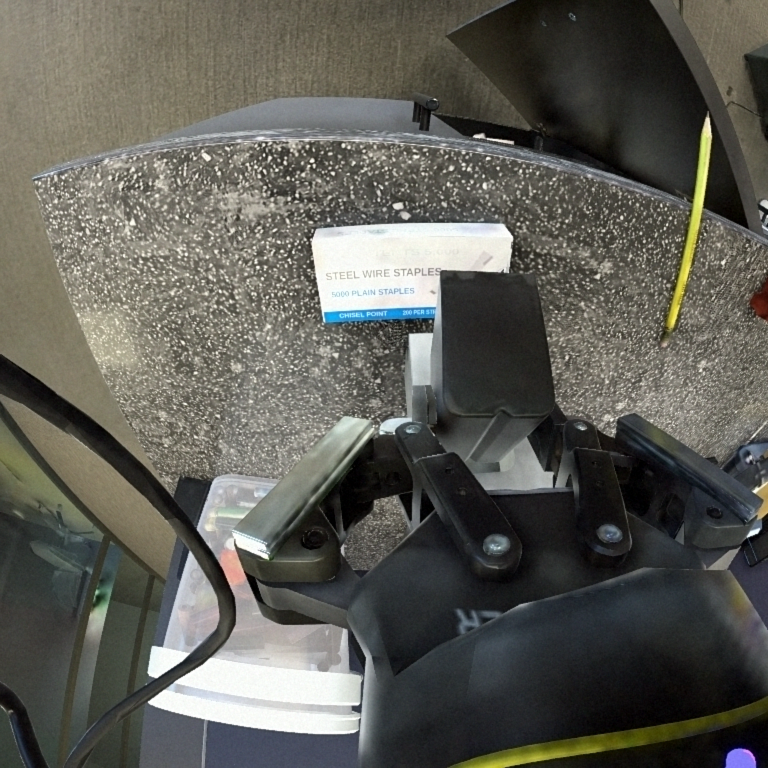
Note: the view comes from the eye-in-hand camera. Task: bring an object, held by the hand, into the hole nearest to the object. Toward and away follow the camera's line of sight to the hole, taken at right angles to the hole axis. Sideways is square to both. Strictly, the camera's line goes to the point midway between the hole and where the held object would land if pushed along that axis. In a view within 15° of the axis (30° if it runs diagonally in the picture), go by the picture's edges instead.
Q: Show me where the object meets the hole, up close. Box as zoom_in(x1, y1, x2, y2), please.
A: zoom_in(270, 240, 580, 550)
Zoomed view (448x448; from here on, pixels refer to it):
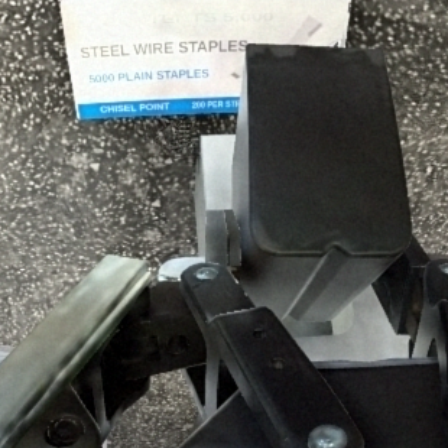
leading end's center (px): (286,241)
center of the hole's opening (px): (292,259)
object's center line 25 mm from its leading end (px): (298,214)
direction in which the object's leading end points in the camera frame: [0.05, 0.39, 0.92]
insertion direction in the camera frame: [0.04, 0.52, 0.85]
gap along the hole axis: 7.5 mm
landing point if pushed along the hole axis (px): (283,250)
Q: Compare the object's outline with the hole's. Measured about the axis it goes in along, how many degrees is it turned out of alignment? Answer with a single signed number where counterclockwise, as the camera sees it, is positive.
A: -3.8 degrees
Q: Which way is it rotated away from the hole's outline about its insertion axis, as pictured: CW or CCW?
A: CW
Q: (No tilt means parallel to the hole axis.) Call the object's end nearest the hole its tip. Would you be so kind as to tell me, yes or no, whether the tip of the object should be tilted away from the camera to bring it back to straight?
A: No
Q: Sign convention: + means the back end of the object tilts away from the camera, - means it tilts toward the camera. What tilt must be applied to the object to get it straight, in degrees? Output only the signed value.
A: +7.6
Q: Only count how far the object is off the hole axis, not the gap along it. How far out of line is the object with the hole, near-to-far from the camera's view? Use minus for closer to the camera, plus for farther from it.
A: +2.1 mm
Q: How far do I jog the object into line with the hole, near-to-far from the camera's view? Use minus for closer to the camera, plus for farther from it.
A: -2.1 mm
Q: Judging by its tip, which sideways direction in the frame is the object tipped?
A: Left
